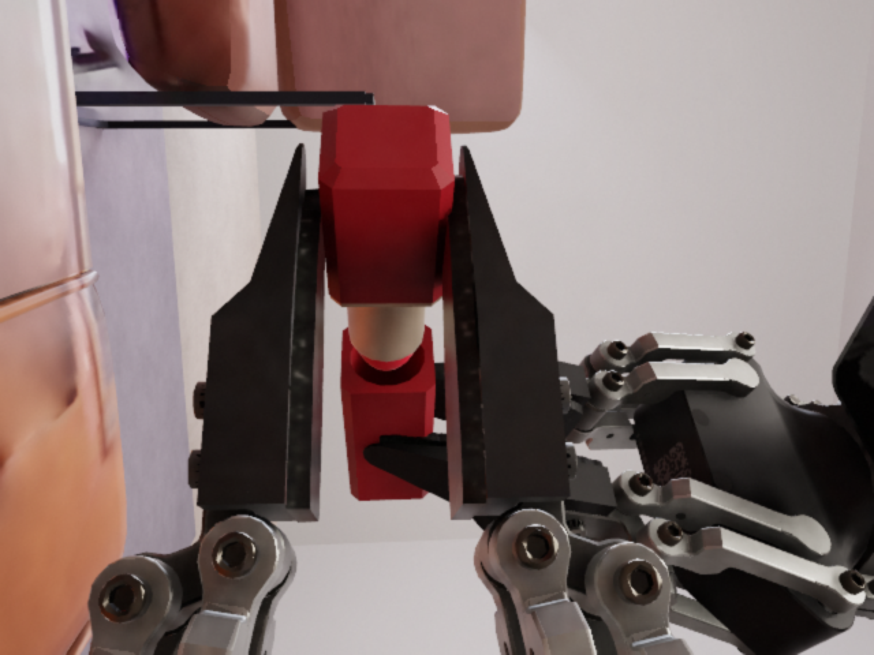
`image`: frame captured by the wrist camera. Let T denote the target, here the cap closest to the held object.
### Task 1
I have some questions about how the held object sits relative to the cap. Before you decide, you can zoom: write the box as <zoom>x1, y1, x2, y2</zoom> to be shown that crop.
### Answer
<zoom>260, 210, 520, 470</zoom>
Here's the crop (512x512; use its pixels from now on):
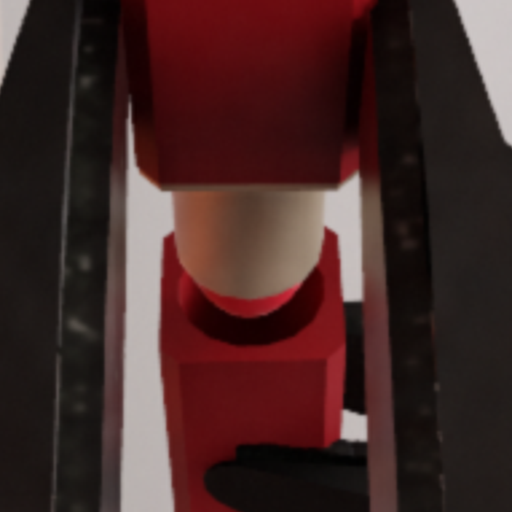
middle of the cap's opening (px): (251, 289)
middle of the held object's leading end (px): (249, 291)
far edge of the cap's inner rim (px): (250, 234)
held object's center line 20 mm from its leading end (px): (249, 173)
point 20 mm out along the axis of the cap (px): (248, 162)
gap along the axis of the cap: 4 mm
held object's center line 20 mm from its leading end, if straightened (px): (245, 161)
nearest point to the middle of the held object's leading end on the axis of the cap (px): (251, 267)
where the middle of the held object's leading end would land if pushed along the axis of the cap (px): (249, 313)
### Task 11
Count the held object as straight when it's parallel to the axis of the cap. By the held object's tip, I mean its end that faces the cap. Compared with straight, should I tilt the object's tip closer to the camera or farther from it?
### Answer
Closer to the camera.
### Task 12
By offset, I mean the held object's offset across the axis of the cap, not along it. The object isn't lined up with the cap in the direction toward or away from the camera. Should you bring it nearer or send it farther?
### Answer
Farther
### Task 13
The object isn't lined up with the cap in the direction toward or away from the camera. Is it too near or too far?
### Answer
Too near
